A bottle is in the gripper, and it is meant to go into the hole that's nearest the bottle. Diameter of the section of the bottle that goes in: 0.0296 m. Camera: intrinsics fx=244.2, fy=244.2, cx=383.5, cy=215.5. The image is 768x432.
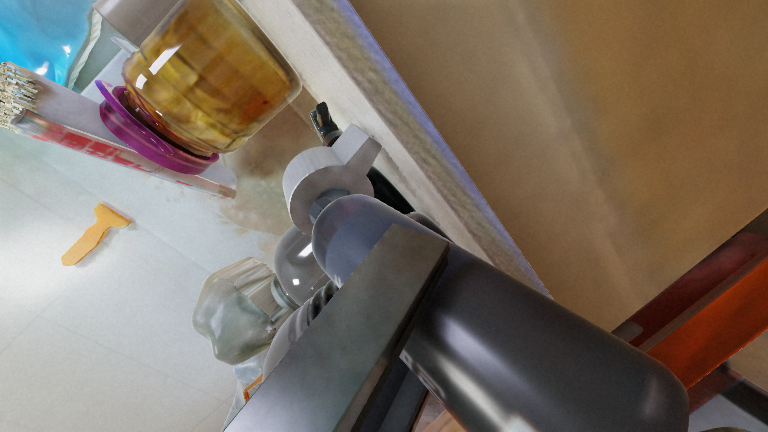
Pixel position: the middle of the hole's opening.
[334, 205]
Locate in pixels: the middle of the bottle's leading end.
[323, 210]
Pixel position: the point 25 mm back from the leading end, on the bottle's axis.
[343, 227]
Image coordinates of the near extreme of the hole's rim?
[326, 188]
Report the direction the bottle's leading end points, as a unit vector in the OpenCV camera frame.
[-0.65, -0.41, 0.64]
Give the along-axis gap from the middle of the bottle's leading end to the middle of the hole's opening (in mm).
19.3
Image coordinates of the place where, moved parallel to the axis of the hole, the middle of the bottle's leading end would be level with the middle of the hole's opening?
[316, 197]
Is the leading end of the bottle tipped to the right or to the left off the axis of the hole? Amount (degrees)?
16° left
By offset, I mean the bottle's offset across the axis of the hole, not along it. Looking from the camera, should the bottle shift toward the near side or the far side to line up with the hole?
Far side
